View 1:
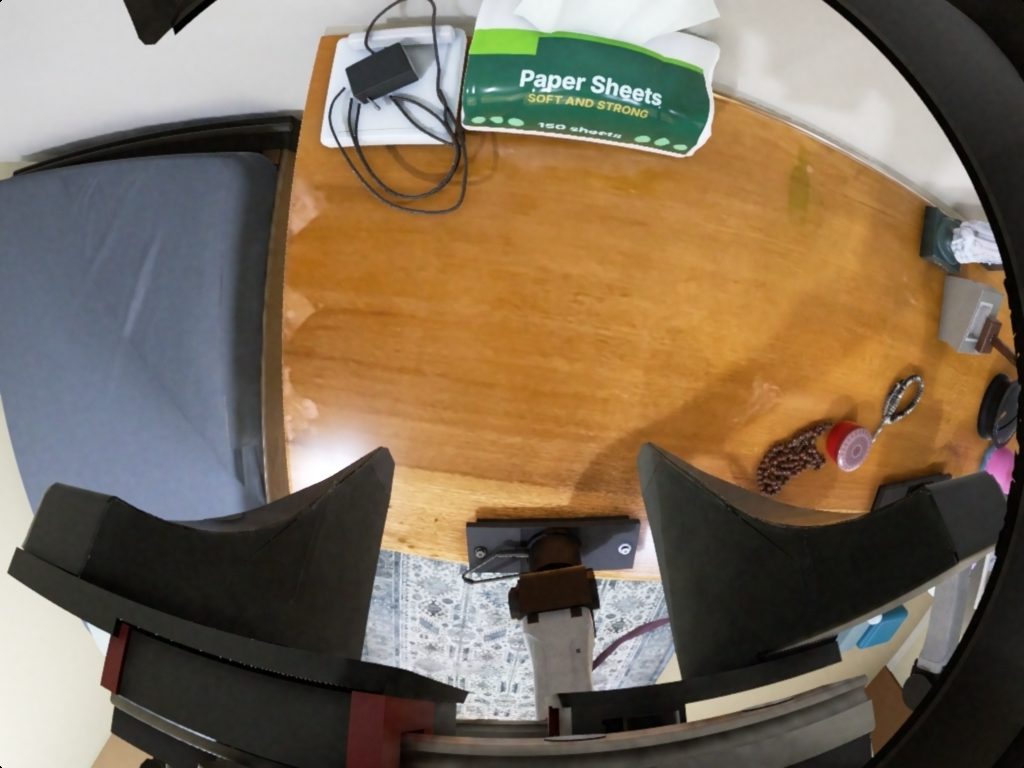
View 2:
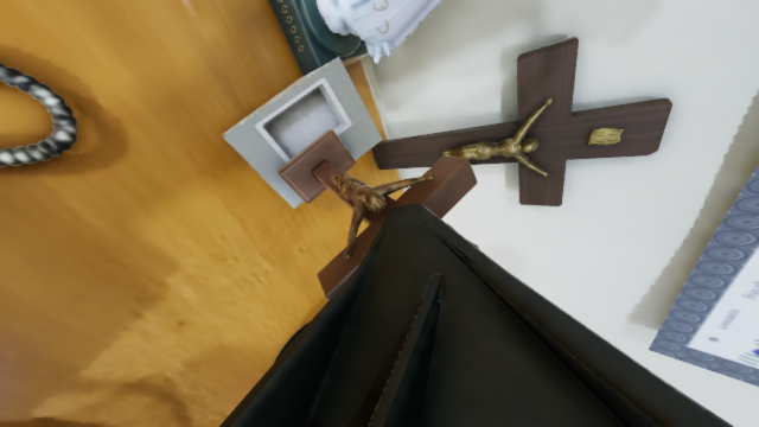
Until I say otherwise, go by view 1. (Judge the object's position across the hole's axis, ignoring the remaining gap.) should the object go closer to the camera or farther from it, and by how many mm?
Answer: closer to the camera, 31.1 mm
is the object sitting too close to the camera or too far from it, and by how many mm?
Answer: too far from the camera, 31.1 mm
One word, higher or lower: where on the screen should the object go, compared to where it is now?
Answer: higher
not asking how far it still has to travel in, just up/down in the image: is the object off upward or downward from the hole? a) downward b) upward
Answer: a
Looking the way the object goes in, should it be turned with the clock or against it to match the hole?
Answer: With it
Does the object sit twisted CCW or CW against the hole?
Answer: It sits twisted 2° CCW.
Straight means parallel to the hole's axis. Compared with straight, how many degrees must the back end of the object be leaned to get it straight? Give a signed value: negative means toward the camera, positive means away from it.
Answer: +4°
